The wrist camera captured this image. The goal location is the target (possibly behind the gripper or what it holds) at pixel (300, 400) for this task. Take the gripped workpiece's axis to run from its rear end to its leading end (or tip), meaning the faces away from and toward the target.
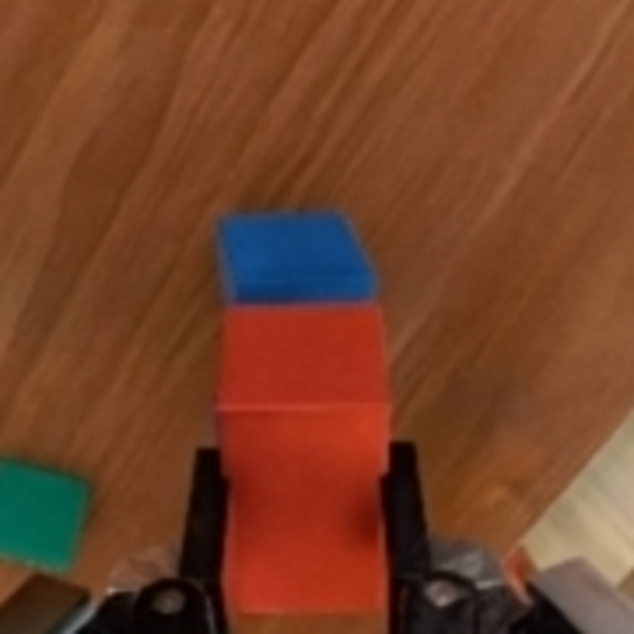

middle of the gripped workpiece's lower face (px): x=306, y=415
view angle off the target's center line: 40°
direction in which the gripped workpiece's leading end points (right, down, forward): [0.03, -0.50, 0.86]
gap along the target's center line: 7.4 mm
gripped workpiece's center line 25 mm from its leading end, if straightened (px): x=334, y=497
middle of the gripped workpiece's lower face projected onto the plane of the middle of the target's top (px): x=298, y=393

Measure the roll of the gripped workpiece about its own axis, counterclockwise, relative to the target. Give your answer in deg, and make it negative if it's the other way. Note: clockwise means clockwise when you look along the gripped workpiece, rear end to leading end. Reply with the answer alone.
6

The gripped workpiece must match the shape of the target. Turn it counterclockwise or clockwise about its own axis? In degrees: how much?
clockwise, 6°

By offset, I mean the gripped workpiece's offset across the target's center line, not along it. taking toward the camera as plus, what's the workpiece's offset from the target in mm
+1.7 mm

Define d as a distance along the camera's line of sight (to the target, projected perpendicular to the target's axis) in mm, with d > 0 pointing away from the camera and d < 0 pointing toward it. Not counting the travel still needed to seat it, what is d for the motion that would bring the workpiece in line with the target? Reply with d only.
1.7

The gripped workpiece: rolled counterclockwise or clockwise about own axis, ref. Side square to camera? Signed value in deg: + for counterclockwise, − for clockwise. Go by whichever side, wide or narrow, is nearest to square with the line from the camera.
1

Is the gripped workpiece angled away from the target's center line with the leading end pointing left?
no

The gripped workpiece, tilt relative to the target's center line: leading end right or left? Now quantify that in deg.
right, 13°
